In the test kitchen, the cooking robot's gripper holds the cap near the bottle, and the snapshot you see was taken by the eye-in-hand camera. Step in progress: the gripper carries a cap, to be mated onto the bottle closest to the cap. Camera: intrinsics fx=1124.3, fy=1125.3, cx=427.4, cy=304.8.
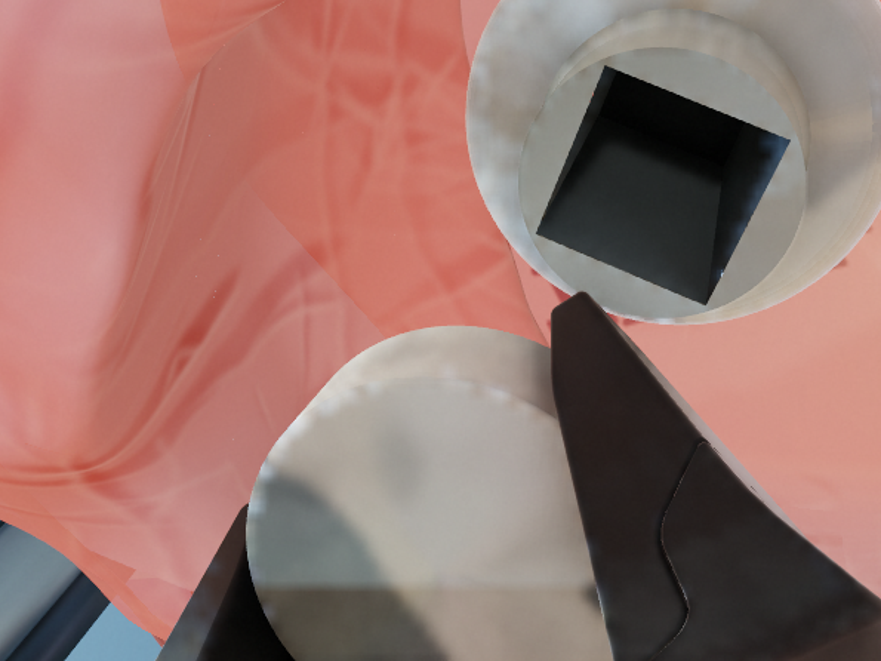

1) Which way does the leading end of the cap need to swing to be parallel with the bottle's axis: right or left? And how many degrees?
0 degrees
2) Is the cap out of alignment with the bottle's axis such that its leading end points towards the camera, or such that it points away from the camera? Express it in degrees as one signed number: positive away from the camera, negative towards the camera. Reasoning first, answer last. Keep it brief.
If it were straight, the cap would be seen about 37° from end-on
It's seen about 30° from end-on
Its rear end leans 37 - 30 = 7° towards the camera, so its leading end points away from the camera
So: +7
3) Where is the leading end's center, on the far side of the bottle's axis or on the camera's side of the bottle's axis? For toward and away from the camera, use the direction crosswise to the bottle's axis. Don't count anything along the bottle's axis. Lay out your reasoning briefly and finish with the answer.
Leading end at (470, 501), bottle at (656, 189)
Gap along the axis ≈ 22.7 mm
Pushed straight on, it lands at (513, 399)
Its miss has a component of 245.3 px away from the camera
Scale that way ≈ 7.74 px/mm
Offset = 245.3 / 7.74 = 31.7 mm
So: far side
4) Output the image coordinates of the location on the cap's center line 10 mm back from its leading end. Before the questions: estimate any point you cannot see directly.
(449, 549)
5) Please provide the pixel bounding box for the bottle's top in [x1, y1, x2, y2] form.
[518, 48, 804, 317]
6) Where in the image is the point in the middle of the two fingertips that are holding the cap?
(423, 439)
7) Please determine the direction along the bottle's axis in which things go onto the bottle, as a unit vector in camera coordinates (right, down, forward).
[0.27, -0.40, 0.87]
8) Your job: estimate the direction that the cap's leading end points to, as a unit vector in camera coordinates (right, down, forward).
[0.24, -0.31, 0.92]
